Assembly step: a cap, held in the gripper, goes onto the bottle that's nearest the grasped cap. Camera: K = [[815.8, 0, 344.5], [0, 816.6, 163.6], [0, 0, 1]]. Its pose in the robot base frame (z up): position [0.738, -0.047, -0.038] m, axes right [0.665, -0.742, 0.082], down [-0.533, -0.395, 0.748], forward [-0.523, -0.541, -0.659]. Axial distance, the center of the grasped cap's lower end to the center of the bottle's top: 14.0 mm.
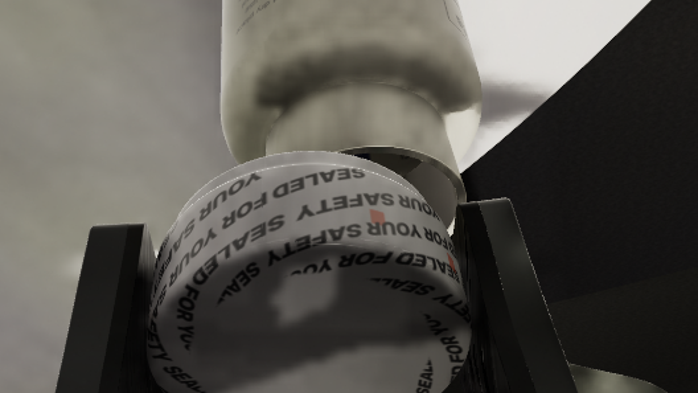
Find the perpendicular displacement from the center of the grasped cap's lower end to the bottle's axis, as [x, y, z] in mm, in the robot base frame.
[-1.4, -14.7, 0.0]
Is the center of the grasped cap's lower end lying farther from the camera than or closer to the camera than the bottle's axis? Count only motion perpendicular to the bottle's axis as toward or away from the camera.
Closer
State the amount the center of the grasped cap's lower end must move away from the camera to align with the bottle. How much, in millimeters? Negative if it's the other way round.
11.3
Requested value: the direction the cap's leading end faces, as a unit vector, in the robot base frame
[-0.11, -0.09, -0.99]
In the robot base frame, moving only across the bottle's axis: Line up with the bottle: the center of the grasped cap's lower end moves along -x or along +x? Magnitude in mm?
-x, 1.4 mm
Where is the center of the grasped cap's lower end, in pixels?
[305, 253]
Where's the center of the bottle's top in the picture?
[365, 216]
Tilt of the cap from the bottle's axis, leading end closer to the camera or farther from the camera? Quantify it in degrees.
Farther, 9 deg
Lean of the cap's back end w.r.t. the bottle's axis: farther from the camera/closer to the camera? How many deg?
Closer, 9 deg
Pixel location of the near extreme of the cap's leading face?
[291, 149]
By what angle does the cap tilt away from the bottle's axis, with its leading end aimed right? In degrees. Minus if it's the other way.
-1
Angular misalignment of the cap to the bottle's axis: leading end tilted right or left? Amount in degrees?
Left, 1 deg
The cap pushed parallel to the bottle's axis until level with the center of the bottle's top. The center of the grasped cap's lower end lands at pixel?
[300, 176]
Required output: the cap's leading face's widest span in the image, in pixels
270 px
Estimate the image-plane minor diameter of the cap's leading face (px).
188 px
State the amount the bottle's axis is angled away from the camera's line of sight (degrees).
53 deg
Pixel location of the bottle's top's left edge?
[262, 226]
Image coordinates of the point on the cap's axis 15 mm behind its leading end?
[311, 341]
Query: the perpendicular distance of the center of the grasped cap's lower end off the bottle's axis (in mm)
14.7 mm
